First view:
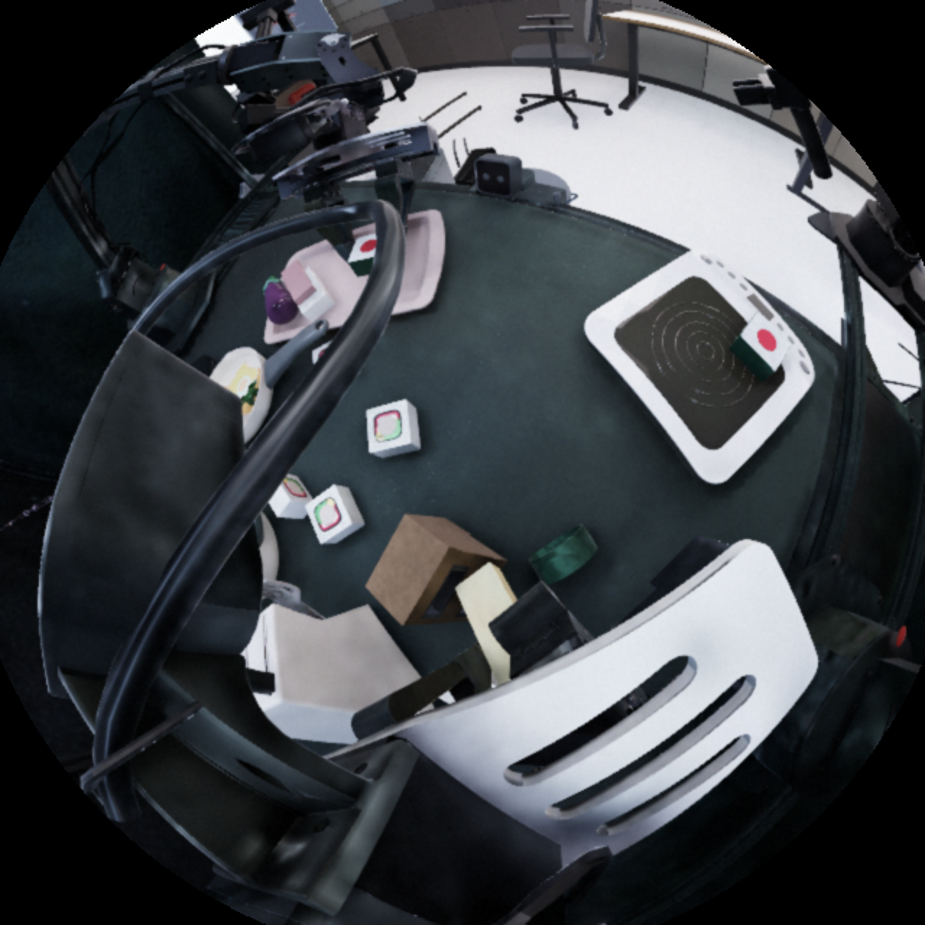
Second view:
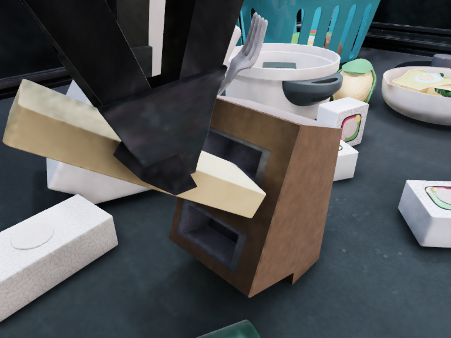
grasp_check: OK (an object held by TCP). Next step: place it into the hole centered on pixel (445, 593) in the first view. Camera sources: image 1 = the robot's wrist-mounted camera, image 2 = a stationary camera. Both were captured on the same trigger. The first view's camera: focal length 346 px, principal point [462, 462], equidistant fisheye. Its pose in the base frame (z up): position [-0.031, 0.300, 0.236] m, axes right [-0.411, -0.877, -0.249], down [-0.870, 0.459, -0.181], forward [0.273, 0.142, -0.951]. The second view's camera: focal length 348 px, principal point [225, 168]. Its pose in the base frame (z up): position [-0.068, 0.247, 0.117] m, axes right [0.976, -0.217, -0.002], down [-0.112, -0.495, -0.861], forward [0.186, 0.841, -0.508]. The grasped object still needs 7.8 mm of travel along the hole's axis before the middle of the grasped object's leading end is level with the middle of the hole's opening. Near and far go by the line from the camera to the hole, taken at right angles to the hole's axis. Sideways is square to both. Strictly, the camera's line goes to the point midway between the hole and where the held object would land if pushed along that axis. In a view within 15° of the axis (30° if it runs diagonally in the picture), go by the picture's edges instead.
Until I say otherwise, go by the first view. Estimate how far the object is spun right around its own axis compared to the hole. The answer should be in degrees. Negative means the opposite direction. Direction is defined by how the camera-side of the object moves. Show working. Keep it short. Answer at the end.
Across its leading end, its midline runs from [459, 589] to [494, 564]
Matched to the hole, that would run from [461, 590] to [492, 563]
So it's rolled about 8° right
Answer: 8

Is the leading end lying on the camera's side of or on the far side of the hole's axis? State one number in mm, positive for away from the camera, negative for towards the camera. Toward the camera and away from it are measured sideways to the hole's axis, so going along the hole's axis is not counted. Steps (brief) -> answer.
The first view: leading end at [476, 577], hole at [445, 593]
The second view: leading end at [243, 189], hole at [228, 156]
Let g be the gap along the axis, d the offset away from the first view's camera, and s the offset downward in the first view
s ≈ -17.7 mm
In the first view it looks 7.2 mm out along the axis: 0.88 g + 0.47 d + 0.02 s = 7.2
In the second view it looks 12.2 mm across the axis (down is positive): 0.79 d - 0.62 s = 12.2
Solving: g = 7.8 mm, d = 1.6 mm
Answer: 1.6

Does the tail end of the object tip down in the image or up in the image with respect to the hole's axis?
Down

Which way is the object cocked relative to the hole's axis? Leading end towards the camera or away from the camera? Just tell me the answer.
Away
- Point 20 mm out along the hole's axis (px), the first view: [471, 613]
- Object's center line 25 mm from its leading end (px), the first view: [494, 613]
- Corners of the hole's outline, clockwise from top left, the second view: [206, 129], [262, 151], [252, 187], [198, 160]
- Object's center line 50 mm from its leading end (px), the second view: [112, 142]
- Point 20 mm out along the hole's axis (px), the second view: [193, 158]
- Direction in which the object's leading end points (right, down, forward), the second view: [0.77, 0.30, 0.57]
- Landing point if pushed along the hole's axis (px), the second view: [255, 187]
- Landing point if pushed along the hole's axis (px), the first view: [466, 569]

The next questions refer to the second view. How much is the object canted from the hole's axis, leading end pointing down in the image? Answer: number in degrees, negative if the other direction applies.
21

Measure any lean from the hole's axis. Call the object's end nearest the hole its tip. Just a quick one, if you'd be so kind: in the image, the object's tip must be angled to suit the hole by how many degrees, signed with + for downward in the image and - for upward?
-21°
